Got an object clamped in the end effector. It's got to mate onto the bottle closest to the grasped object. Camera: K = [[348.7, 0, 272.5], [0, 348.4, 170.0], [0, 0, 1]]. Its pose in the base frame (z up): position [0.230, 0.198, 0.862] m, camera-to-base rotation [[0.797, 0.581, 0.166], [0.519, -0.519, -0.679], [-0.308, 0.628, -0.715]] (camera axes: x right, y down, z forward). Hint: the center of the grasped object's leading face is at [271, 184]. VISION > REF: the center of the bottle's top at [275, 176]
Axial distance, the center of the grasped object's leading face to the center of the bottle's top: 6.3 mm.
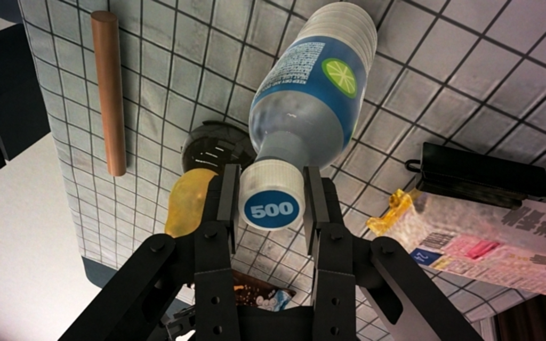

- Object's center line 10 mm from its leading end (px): [271, 198]
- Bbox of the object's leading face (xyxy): [239, 159, 303, 206]
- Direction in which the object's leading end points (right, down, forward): [-0.01, -0.65, 0.76]
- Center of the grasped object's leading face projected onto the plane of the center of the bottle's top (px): [275, 176]
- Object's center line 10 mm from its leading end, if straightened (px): [264, 198]

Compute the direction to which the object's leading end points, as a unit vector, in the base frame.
[-0.25, -0.19, -0.95]

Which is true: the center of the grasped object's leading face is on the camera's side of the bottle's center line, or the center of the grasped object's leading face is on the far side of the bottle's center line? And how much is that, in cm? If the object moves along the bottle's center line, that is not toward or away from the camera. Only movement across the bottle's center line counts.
0.01 cm to the camera's side

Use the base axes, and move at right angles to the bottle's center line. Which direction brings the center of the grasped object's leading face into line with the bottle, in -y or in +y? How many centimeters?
0.01 cm -y

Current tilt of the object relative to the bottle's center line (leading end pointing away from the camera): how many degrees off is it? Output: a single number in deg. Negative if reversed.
6.9

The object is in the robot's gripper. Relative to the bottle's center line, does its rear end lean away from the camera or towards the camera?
Towards

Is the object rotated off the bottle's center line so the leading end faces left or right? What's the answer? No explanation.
Left

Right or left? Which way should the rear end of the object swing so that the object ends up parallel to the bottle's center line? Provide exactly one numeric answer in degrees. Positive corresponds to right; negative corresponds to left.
-17.1
